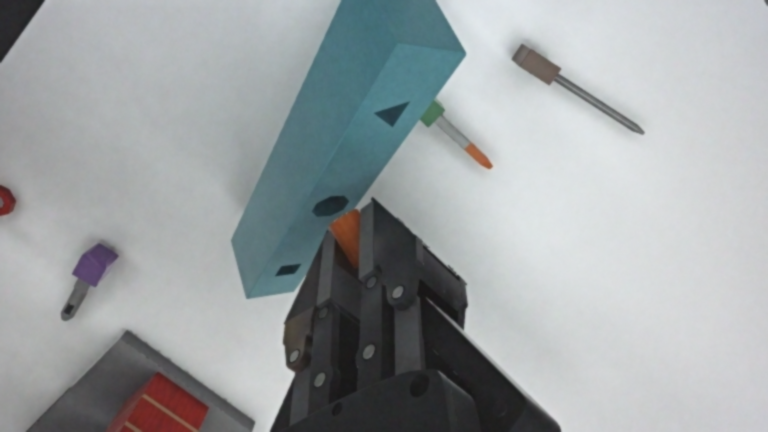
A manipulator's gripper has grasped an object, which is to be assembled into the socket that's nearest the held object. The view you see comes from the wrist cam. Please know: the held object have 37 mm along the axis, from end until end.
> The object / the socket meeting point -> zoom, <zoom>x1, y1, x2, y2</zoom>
<zoom>260, 150, 370, 260</zoom>
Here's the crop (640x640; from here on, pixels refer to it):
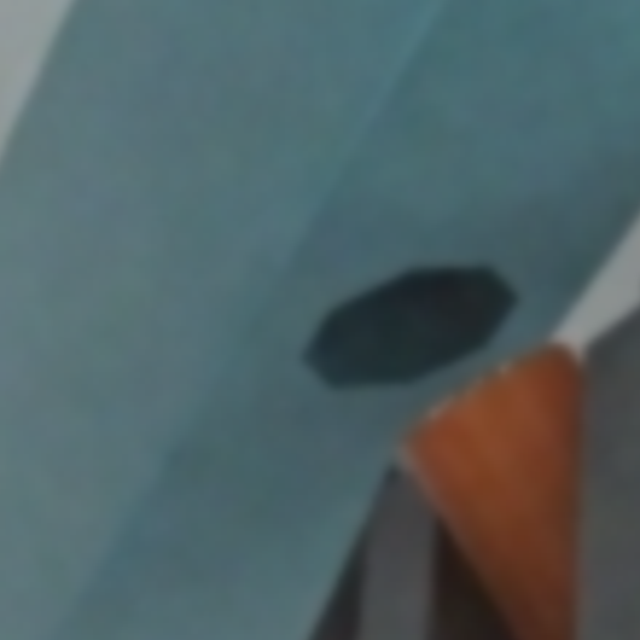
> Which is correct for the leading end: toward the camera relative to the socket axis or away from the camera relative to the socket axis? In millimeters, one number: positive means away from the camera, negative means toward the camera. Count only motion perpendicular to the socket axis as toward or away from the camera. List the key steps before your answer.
Leading end at [483, 392], socket at [410, 328]
Gap along the axis ≈ 11.1 mm
Pushed straight in, it lands at [429, 246]
Its miss has a component of 70.3 px toward the camera
Scale that way ≈ 7.33 px/mm
Offset = 70.3 / 7.33 = 9.6 mm
=> -9.6
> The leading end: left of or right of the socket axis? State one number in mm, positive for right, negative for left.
3.0
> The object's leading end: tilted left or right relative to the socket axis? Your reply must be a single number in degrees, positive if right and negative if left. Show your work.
Leading end at [483, 392]
10 mm back along its center line: [569, 528]
If it were straight, that would be at [535, 530]
The difference has a component of 33.2 px right
At about 16.31 px/mm, that's 33.2 / 16.31 = 2.0 mm
Its rear end leans asin(2.0 / 10) = 12° that way, so its leading end points left
=> -12
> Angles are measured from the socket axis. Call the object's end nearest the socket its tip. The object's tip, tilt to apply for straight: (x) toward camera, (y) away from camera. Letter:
y
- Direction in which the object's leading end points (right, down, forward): [-0.54, -0.84, 0.08]
